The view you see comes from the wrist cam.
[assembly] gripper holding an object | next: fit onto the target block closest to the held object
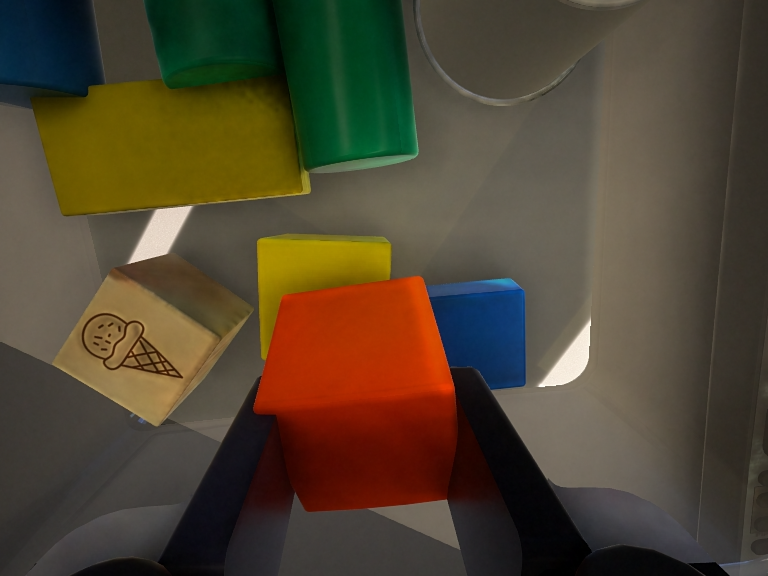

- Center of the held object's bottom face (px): [364, 339]
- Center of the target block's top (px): [323, 304]
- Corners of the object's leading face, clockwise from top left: [280, 292], [423, 272], [434, 379], [316, 393]
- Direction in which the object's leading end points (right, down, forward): [-0.03, -0.55, 0.83]
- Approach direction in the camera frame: [-0.04, -0.21, 0.98]
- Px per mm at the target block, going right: 4.3
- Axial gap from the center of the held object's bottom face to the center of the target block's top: 7.3 mm
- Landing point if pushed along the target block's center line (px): [364, 329]

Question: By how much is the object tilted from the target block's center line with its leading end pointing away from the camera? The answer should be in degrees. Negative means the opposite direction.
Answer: -21

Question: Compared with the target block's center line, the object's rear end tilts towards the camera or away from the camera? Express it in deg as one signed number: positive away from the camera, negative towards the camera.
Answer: 21

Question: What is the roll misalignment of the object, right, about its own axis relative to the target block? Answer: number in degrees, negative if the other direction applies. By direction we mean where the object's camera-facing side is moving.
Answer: -12

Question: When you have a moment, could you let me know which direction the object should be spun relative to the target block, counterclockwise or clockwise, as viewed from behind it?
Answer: Clockwise

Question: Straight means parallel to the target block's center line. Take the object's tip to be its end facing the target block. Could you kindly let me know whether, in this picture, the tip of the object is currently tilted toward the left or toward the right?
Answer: The tip is tilted toward the left.

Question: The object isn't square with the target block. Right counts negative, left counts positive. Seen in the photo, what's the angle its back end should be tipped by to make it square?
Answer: 4°

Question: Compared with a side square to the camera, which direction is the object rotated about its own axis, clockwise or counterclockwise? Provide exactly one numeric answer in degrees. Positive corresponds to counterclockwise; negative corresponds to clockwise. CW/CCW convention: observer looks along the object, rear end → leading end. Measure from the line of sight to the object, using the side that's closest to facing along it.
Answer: 11

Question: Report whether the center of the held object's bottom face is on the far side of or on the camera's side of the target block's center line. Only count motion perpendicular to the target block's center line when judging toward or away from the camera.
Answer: Far side

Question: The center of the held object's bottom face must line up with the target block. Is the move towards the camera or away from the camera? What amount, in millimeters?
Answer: Towards, 3.8 mm

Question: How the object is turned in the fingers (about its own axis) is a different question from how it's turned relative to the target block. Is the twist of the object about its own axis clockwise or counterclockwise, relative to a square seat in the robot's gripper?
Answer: Counterclockwise
